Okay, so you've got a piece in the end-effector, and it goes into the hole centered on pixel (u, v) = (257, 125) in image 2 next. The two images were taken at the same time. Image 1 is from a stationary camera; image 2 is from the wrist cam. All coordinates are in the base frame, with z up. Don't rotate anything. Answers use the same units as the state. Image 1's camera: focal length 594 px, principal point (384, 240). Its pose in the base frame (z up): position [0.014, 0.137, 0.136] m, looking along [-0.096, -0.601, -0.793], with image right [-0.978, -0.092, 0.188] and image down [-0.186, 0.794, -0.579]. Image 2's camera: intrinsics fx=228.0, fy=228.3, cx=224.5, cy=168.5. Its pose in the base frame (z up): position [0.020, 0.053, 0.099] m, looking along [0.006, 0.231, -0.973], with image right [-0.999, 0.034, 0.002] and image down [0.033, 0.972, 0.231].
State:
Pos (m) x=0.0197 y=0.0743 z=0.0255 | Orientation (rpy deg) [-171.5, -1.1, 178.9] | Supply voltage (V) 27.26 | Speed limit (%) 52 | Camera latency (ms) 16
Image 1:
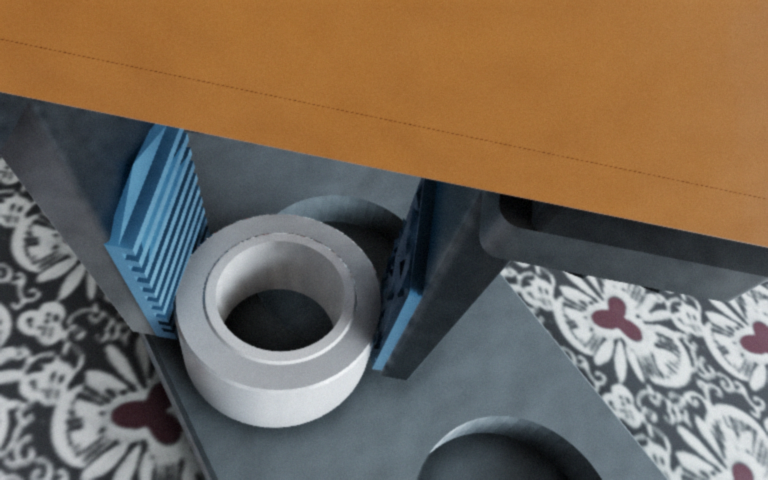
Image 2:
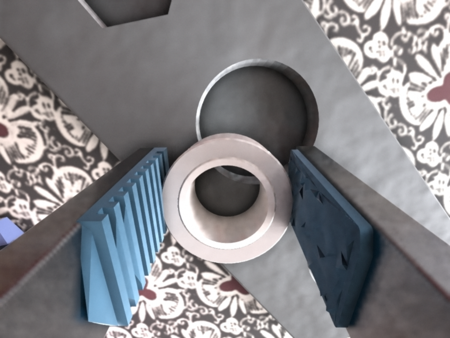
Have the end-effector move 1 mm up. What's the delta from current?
x=0.0000 y=0.0000 z=0.0010

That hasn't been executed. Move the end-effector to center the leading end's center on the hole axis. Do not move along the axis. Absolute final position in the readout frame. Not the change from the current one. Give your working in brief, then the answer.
Now at x=0.0197 y=0.0743 z=0.0255
Move by x=-0.0113 y=-0.0220 z=0.0000
x: 0.0197 - 0.0113 = 0.0084
y: 0.0743 - 0.0220 = 0.0523
z: 0.0255 + 0.0000 = 0.0255
Answer: x=0.0084 y=0.0523 z=0.0255

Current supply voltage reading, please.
27.26 V
